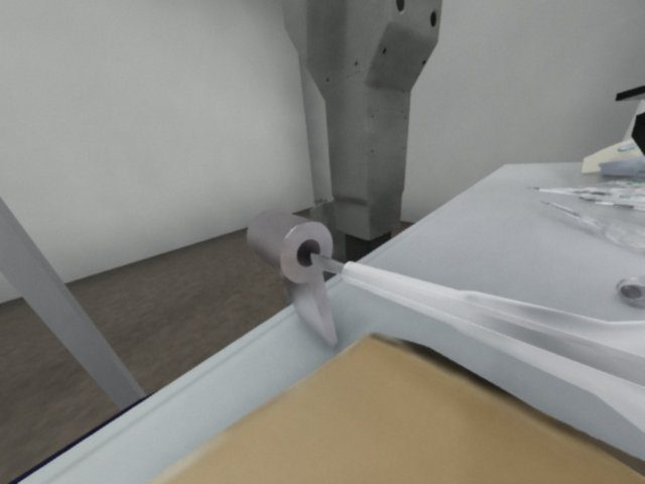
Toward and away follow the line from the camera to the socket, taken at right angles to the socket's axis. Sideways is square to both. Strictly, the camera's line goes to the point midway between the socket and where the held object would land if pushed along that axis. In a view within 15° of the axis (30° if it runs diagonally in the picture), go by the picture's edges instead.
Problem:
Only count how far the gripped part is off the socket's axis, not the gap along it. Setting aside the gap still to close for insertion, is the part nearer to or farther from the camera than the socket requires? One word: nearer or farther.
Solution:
nearer
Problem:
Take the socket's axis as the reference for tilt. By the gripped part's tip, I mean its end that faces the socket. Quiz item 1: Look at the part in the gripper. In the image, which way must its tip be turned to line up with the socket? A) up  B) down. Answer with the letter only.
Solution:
A
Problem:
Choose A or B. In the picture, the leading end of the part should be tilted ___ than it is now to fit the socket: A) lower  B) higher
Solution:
B
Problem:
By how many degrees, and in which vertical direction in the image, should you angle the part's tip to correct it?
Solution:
6.1° up
